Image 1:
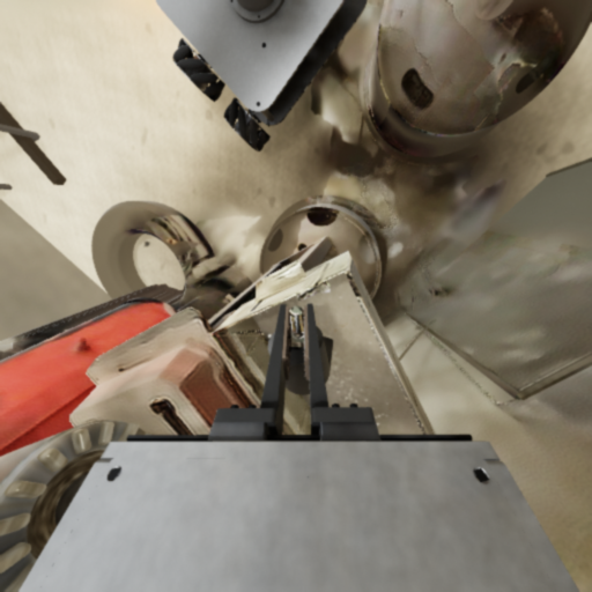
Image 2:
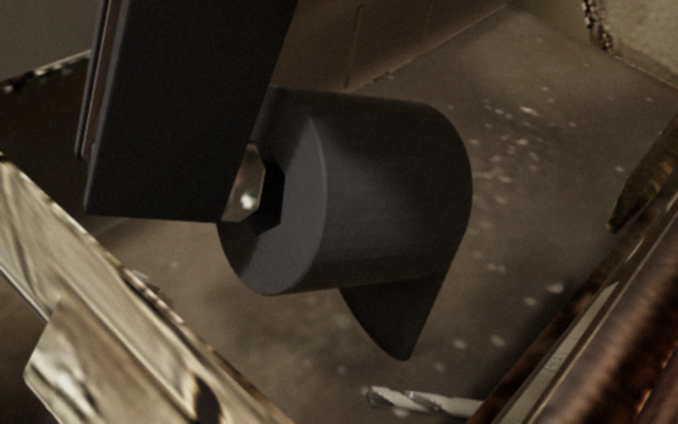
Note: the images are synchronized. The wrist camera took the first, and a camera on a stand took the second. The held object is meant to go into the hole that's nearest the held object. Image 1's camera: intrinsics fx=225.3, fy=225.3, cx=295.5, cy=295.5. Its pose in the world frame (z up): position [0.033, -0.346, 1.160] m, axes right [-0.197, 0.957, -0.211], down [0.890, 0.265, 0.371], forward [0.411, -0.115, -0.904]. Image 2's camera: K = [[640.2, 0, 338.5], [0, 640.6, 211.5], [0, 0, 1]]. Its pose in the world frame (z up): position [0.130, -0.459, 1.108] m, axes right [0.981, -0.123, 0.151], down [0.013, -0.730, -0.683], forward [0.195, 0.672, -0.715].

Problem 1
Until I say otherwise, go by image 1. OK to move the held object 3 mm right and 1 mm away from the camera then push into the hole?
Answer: No. That move goes the wrong way. Tilt the held object's rear end 9° left and 4° away from the camera, pivoting on its leading end. Move the held object 3 mm left and 1 mm away from the camera. Then push it straight in.
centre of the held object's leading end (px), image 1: (298, 339)
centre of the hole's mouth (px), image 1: (295, 340)
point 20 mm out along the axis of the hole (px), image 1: (289, 323)
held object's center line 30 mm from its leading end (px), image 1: (296, 312)
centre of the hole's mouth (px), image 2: (261, 191)
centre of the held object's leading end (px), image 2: (249, 182)
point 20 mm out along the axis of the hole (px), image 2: (175, 191)
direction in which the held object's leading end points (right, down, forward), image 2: [0.85, 0.09, 0.52]
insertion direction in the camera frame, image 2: [0.78, -0.02, 0.62]
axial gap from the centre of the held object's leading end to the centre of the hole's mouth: 1 mm
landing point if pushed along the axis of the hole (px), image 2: (254, 182)
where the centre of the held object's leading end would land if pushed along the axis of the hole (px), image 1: (298, 340)
